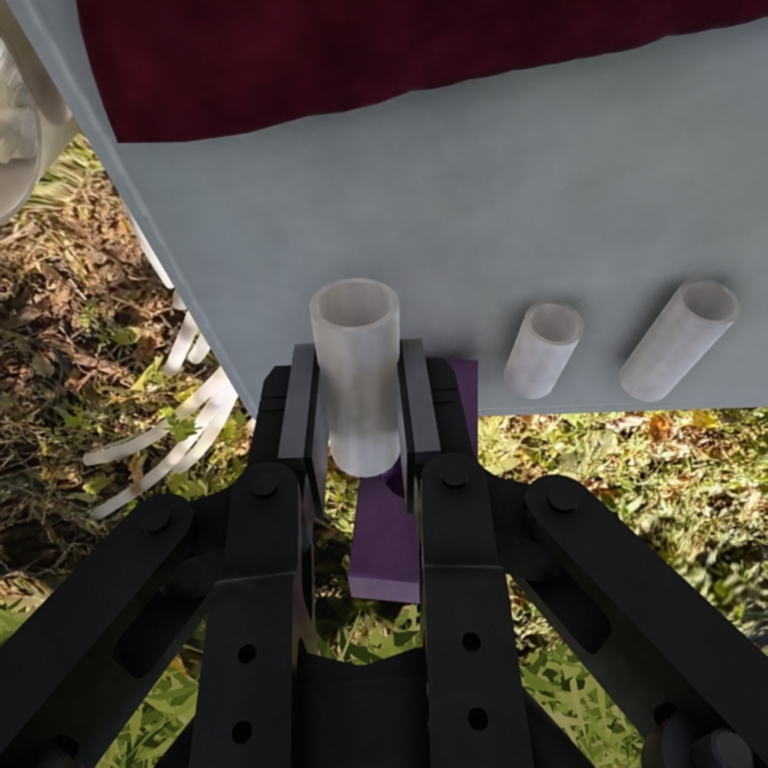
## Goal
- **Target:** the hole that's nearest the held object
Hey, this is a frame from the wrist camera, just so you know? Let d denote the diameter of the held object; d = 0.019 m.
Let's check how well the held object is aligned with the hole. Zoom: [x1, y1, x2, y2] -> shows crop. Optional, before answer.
[170, 260, 560, 650]
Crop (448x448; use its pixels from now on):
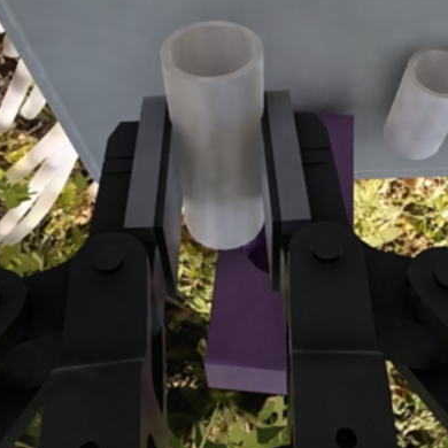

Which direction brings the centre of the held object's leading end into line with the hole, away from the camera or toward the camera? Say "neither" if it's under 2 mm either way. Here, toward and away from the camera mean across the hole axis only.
Away

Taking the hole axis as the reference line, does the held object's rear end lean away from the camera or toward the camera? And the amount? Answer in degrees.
Away, 13°

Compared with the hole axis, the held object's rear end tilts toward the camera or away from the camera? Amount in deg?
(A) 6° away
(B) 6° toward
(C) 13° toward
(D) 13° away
D

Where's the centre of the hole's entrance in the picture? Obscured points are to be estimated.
(281, 238)

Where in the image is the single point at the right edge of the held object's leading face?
(264, 218)

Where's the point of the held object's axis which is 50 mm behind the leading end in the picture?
(211, 49)

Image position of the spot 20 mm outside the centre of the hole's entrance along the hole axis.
(286, 209)

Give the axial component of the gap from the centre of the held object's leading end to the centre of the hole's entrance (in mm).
27.9 mm

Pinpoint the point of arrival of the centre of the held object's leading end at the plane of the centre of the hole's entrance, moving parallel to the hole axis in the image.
(226, 258)
